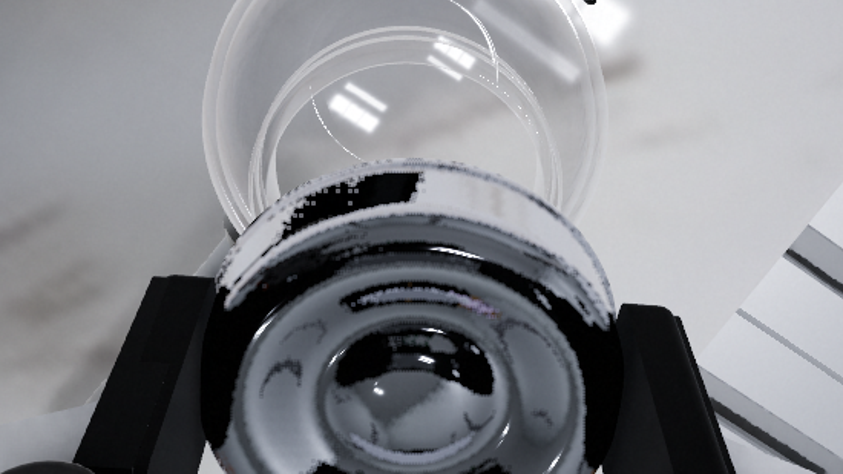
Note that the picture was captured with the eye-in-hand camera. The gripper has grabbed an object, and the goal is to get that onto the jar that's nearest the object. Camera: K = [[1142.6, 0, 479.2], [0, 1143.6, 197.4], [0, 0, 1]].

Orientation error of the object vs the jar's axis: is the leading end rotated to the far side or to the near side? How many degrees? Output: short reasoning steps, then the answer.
If it were straight, the object would be seen about 27° from end-on
It's seen about 34° from end-on
Its tail end leans 34 - 27 = 7° to the far side, so its leading end points to the near side
Final answer: Near side, 7°

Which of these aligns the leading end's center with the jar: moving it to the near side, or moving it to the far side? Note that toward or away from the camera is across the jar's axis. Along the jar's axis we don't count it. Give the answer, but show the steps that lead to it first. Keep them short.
Leading end at (413, 341), jar at (406, 201)
Gap along the axis ≈ 31.6 mm
Pushed straight on, it lands at (412, 248)
Its miss has a component of 47.3 px to the far side
Scale that way ≈ 6.06 px/mm
Offset = 47.3 / 6.06 = 7.8 mm
Final answer: Near side
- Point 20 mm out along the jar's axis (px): (406, 251)
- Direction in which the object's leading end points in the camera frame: [-0.05, -0.45, 0.89]
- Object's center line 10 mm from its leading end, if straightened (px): (413, 378)
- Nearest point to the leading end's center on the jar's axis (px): (405, 285)
